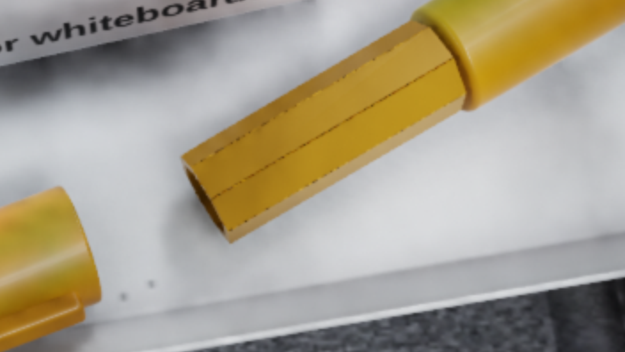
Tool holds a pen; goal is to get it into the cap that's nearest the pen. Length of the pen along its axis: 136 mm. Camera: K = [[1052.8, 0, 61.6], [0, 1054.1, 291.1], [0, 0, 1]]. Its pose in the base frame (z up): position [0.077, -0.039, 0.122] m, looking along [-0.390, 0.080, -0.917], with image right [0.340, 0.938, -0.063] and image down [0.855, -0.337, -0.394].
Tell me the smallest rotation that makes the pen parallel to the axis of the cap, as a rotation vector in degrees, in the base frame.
[-11, 0, -7]
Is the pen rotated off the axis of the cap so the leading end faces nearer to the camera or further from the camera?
further
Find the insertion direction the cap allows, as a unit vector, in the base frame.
[0.00, -1.00, 0.00]
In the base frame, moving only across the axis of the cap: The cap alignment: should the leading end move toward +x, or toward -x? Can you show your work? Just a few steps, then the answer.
Move toward the bottom of the picture ≈ -0.1 mm, along [0.91, 0.00, -0.43]
Move further from the camera ≈ -3.4 mm, along [-0.43, 0.00, -0.91]
x: -0.1 × 0.91 + -3.4 × -0.43 = 1.4 mm
Answer: +x
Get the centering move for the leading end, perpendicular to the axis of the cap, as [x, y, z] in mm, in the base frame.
[1.3, 0.0, 3.1]
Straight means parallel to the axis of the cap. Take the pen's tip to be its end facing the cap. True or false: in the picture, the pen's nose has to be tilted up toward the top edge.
True
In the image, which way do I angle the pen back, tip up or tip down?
Tip up
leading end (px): [205, 200]
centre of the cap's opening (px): [81, 243]
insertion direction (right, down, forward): [-0.94, 0.34, -0.08]
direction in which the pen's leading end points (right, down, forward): [-0.86, 0.50, 0.06]
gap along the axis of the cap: 18.3 mm
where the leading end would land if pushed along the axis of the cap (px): [78, 244]
